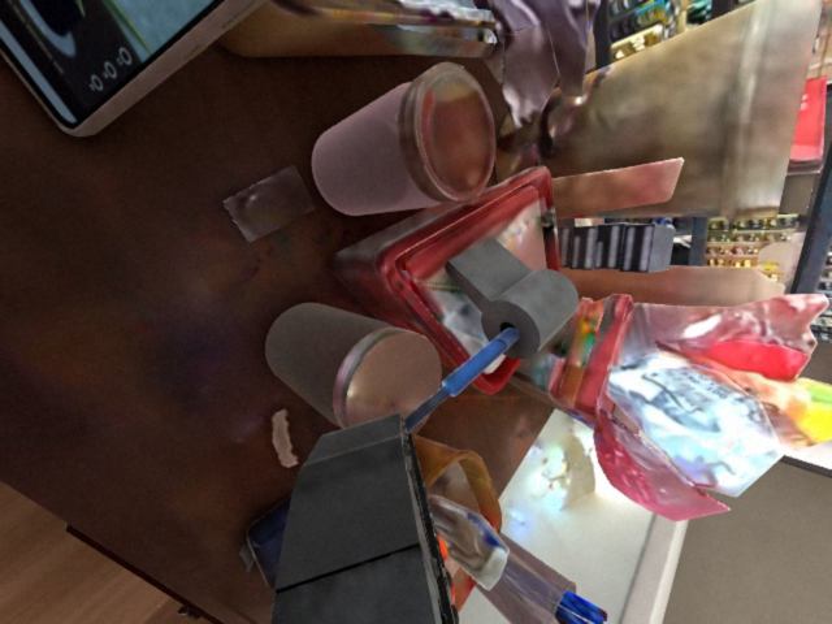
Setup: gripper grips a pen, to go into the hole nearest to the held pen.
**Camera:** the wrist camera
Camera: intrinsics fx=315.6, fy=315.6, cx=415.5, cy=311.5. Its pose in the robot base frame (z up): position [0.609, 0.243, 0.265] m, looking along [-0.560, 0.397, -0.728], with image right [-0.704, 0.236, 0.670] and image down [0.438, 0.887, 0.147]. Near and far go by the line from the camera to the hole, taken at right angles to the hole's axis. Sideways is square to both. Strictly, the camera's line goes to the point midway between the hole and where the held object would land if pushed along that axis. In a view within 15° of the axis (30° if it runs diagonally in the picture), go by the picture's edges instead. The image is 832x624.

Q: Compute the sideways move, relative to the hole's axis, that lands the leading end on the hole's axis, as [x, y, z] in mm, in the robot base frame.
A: [0.0, 0.4, -4.0]
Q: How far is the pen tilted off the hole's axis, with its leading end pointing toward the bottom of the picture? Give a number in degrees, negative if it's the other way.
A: 1
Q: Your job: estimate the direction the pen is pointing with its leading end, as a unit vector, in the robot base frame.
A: [-1.00, 0.00, 0.02]
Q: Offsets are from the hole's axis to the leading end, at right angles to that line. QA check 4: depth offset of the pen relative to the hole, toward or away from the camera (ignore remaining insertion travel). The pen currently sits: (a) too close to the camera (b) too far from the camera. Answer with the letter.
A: a
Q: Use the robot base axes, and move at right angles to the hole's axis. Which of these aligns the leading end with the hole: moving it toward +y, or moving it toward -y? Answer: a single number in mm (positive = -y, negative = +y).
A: 0
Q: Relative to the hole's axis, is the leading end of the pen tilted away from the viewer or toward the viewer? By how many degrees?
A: toward, 1°
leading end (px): [514, 331]
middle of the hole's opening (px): [508, 330]
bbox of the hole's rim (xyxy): [499, 322, 517, 339]
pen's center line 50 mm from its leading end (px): [454, 384]
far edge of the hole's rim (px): [503, 335]
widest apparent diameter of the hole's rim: 21 px
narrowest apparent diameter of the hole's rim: 14 px
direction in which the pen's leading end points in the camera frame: [0.72, -0.44, 0.54]
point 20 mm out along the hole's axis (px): [487, 349]
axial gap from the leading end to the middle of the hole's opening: 0 mm
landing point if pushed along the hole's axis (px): [515, 331]
